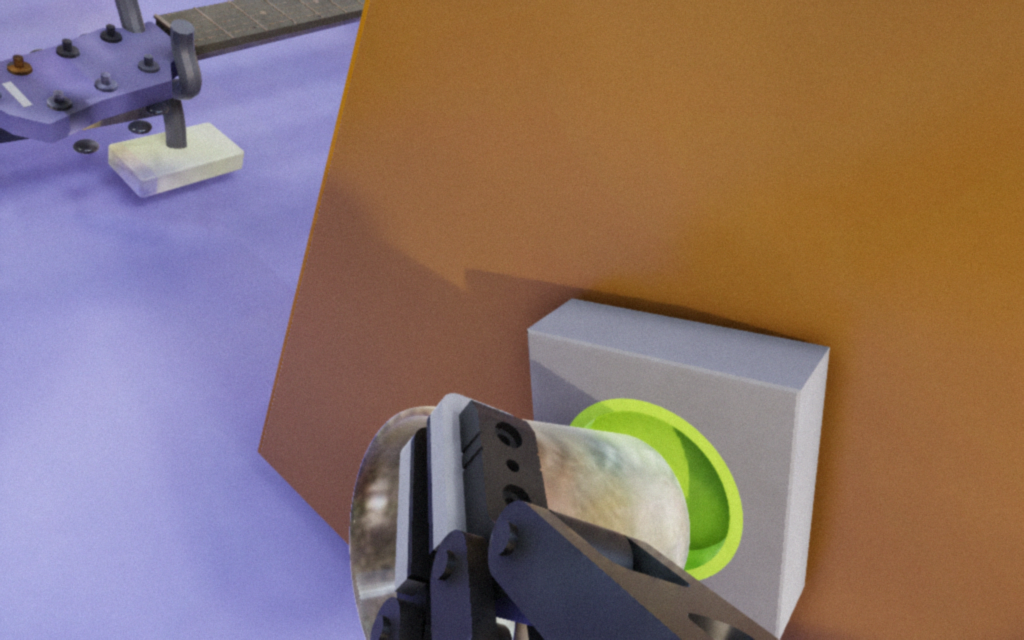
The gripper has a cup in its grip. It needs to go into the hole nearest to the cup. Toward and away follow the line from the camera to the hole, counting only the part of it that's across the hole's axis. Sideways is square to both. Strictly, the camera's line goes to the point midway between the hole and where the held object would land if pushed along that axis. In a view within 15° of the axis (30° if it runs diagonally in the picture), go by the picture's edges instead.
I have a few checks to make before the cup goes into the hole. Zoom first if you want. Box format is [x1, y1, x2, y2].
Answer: [530, 280, 890, 640]
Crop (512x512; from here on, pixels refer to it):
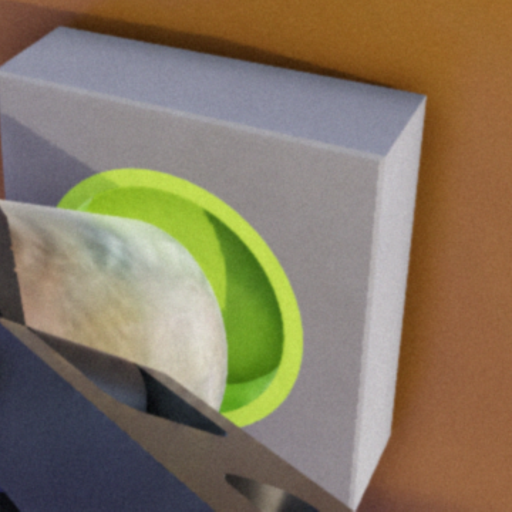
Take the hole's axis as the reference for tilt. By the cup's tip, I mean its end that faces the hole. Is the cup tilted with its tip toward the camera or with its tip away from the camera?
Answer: It's tilted 10° with its tip away from the camera.
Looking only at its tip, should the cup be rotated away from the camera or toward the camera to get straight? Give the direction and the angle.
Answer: Toward the camera, 10°
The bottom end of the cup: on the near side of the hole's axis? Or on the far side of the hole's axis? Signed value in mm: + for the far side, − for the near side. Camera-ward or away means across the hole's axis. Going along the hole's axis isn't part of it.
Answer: -1
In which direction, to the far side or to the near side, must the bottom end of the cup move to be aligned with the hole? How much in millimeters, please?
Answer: 1 mm to the far side
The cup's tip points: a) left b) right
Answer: b
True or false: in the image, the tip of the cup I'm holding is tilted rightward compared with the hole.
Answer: True
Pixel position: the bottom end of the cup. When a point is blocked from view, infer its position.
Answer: [136, 340]
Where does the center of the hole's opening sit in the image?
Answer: [164, 303]
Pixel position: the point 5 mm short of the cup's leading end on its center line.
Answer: [121, 343]
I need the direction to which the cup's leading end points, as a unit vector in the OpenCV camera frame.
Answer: [0.75, 0.01, 0.66]
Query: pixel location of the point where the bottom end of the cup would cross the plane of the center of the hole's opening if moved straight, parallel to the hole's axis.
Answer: [168, 301]
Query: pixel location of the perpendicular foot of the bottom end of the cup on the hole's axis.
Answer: [132, 341]
